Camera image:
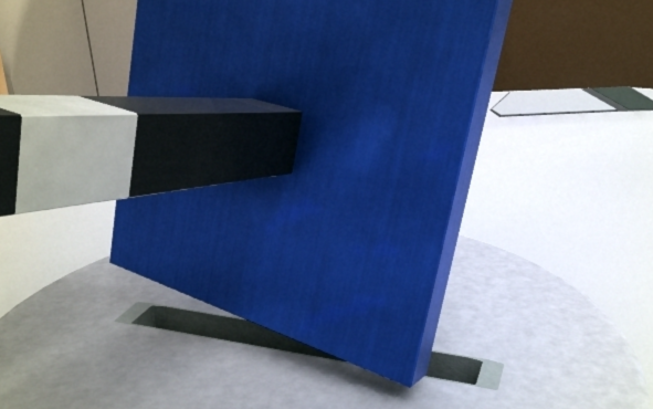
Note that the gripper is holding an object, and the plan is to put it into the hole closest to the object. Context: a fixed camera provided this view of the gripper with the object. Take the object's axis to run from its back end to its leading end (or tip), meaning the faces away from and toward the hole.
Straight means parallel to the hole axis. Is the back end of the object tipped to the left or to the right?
right
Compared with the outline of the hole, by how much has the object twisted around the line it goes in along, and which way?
Clockwise, 11°.
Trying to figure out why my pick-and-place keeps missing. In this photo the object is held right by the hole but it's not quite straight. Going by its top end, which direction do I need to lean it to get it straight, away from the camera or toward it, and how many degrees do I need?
Toward the camera, 7°
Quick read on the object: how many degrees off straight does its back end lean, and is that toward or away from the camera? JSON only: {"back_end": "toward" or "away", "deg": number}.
{"back_end": "away", "deg": 7}
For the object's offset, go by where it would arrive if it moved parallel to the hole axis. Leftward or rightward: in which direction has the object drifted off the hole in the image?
Leftward
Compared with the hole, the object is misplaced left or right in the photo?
Left
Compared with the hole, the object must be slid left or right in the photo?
Right
